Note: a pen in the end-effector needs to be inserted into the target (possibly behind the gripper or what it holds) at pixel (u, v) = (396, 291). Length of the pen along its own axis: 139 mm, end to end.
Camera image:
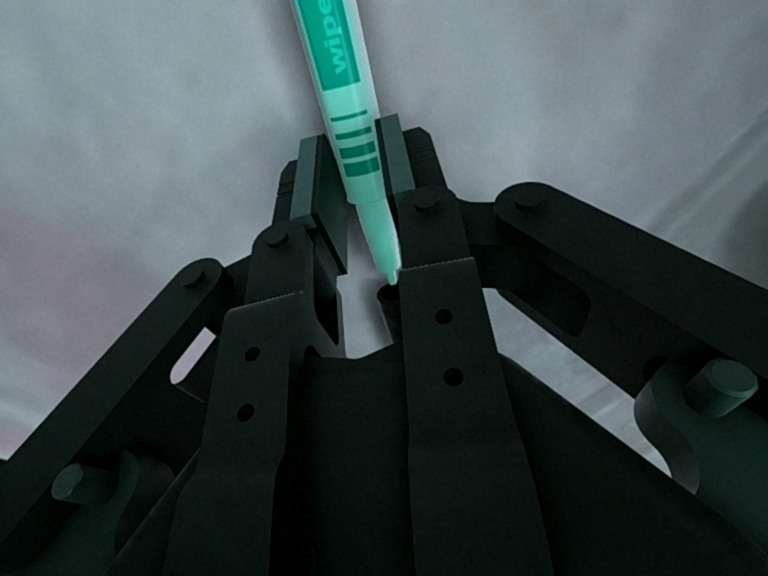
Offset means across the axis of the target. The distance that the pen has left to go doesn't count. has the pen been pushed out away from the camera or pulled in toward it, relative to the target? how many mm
pulled in toward the camera, 2.1 mm
